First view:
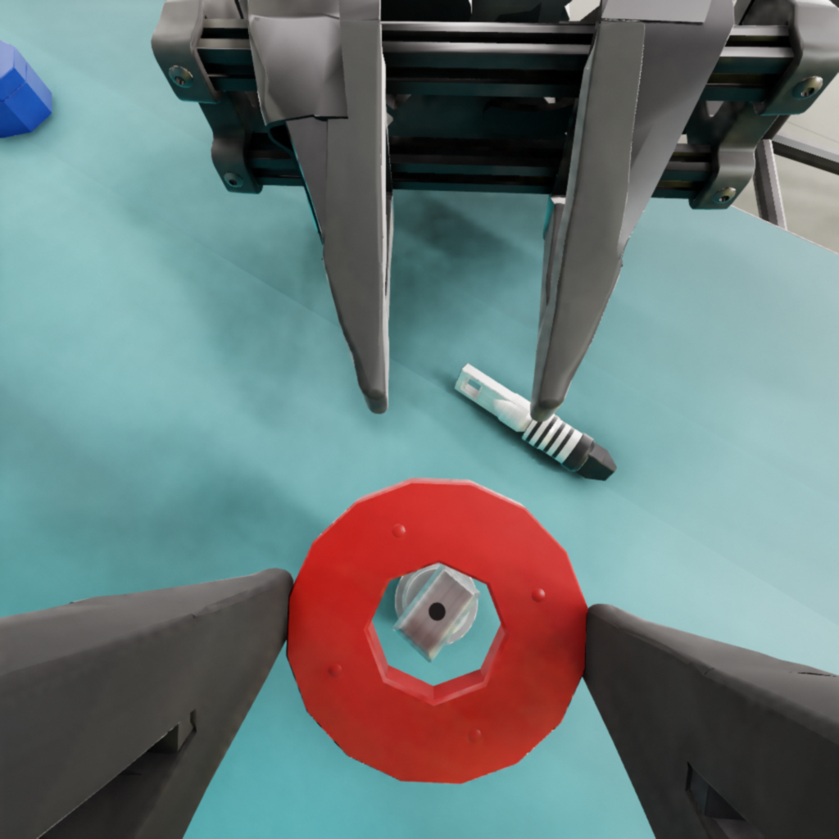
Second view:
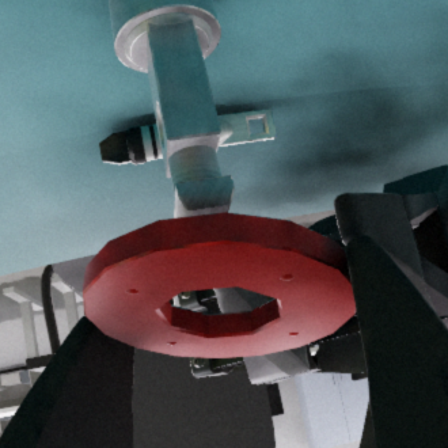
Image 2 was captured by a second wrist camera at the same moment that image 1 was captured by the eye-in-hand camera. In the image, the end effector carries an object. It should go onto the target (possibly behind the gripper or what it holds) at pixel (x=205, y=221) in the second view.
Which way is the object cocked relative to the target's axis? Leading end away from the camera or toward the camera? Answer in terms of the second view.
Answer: away

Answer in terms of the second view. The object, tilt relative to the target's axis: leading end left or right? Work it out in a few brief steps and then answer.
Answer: Leading end at (220, 288)
10 mm back along its center line: (221, 346)
If it were straight, that would be at (233, 348)
The difference has a component of 10.9 px left
At about 6.41 px/mm, that's 10.9 / 6.41 = 1.7 mm
Its back end leans asin(1.7 / 10) = 10° that way, so its leading end points right
Answer: right
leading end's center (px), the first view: (435, 618)
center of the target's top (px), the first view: (437, 611)
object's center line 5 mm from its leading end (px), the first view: (436, 633)
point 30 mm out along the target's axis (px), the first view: (438, 630)
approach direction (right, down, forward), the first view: [0.03, 0.32, 0.95]
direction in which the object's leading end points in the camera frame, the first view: [0.01, 0.01, 1.00]
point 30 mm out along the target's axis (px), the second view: (243, 400)
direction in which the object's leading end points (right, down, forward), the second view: [-0.02, -0.92, 0.39]
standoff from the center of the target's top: 11.7 mm
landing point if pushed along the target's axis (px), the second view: (206, 220)
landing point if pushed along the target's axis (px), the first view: (435, 613)
